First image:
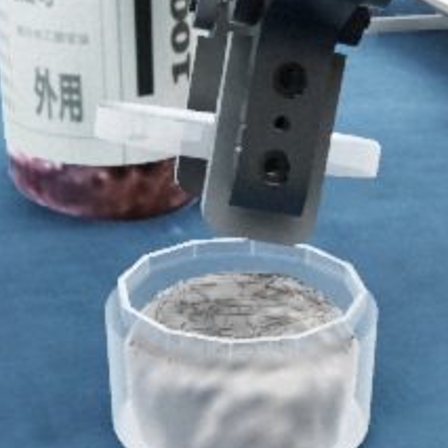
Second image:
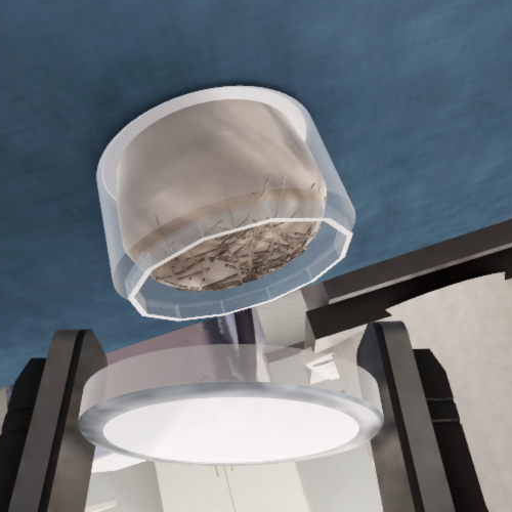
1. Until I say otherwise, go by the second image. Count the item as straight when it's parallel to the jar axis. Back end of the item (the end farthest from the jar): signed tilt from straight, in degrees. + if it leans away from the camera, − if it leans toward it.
-10°
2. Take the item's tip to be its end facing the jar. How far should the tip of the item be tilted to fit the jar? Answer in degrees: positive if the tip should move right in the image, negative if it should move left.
-14°
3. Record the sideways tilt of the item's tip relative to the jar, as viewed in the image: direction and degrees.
Right, 14°
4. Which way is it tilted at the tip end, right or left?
right
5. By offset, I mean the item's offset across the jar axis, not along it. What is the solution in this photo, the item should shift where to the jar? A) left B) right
B
